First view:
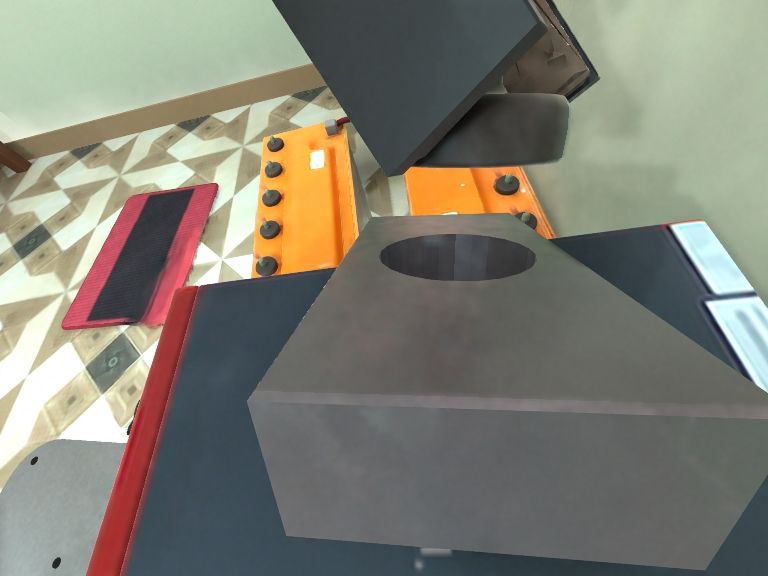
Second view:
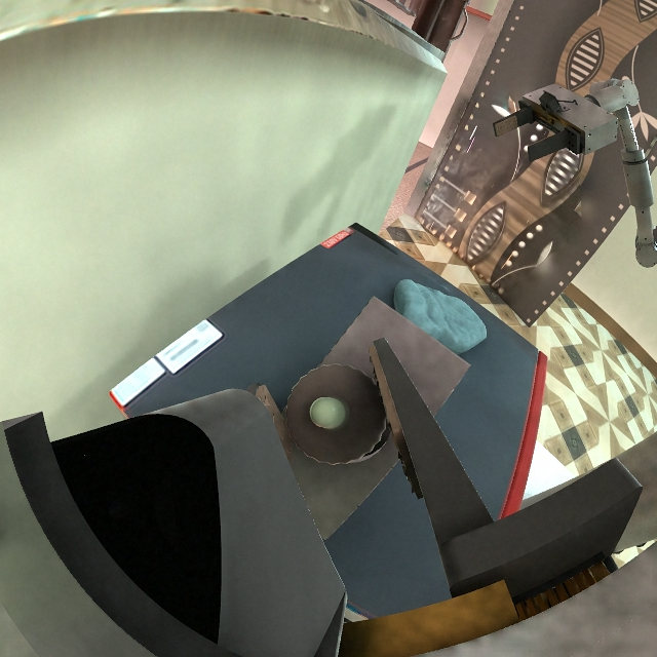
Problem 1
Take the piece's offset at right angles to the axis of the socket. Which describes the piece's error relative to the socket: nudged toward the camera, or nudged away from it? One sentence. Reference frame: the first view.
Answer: It's nudged toward the camera.

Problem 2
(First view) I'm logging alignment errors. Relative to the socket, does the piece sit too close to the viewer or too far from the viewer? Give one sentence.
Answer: It sits too close to the viewer.

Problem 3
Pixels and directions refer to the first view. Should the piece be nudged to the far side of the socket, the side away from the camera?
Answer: Yes

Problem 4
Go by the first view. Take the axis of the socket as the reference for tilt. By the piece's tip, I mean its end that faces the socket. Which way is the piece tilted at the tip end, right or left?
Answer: Left

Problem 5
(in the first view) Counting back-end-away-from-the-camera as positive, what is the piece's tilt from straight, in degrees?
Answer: -2 degrees

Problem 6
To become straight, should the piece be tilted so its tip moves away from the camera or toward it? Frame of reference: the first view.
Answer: It should be tilted so its tip moves toward the camera.

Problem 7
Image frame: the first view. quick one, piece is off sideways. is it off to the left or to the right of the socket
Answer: to the right

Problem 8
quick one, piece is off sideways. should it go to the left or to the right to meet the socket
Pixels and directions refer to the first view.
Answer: to the left

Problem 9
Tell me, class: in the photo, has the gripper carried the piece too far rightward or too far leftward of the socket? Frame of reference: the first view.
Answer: It has carried it too far rightward.
